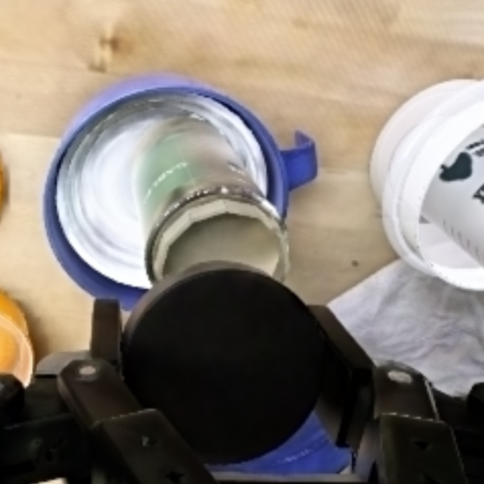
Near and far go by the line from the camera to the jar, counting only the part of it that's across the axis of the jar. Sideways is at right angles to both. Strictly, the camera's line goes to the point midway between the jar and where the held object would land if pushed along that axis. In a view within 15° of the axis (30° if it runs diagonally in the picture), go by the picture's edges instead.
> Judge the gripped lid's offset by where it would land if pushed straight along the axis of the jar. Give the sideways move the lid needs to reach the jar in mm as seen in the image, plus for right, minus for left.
+10.6 mm
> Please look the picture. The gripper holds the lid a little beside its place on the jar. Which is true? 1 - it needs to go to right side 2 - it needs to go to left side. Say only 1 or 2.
1
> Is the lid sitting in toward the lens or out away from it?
in
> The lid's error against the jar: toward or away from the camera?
Toward
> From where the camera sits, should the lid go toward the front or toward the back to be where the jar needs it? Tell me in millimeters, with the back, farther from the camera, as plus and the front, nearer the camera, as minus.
+4.6 mm
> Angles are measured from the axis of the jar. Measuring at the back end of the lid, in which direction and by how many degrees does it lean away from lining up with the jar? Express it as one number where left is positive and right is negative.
-6°
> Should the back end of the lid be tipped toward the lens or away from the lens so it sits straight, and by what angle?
Away from the lens, 19°
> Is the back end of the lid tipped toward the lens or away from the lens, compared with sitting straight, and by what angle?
Toward the lens, 19°
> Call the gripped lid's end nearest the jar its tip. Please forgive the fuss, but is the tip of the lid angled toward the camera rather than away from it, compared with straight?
No
